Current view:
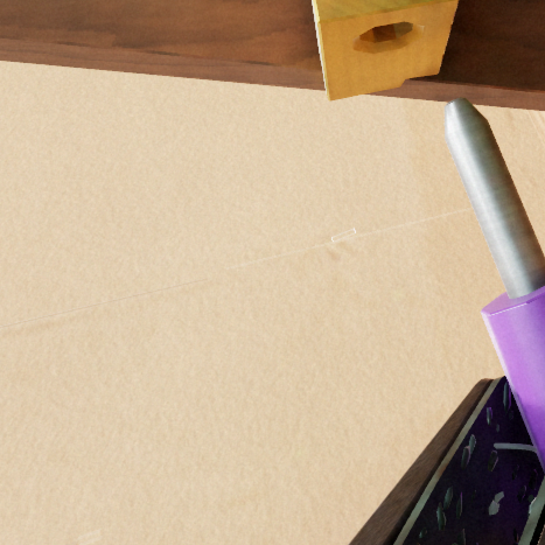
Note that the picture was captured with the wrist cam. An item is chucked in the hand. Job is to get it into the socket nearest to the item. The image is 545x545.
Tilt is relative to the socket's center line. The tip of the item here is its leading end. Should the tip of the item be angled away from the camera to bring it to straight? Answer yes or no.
yes

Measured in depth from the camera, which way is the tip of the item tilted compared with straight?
Toward the camera

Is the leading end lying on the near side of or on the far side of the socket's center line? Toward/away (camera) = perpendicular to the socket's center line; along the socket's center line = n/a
far side

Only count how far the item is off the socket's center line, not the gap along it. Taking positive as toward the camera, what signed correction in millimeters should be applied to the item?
+9.3 mm

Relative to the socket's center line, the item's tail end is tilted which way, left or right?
right

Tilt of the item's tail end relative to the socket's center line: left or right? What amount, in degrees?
right, 8°

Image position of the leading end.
[454, 100]

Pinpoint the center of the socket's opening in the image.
[388, 37]

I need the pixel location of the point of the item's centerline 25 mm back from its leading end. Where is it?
[531, 287]

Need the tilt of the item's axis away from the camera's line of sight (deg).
84°

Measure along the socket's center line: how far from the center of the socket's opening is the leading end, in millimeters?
7.0 mm

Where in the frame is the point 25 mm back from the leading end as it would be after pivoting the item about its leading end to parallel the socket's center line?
[505, 300]
